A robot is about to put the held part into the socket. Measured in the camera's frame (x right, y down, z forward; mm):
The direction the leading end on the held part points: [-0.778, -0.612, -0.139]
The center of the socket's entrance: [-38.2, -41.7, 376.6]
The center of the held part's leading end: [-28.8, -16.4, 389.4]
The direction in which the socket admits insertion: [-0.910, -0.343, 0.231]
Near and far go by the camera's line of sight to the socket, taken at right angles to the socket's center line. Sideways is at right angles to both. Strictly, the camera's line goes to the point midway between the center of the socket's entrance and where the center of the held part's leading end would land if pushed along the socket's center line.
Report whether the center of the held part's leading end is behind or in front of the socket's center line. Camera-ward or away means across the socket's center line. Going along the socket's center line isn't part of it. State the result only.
Behind

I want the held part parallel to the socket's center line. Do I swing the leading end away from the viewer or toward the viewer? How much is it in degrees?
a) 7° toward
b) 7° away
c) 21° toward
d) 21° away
d

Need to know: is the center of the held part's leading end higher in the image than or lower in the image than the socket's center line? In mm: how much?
21.1 mm lower

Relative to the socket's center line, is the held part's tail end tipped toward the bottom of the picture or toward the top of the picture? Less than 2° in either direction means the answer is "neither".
Down
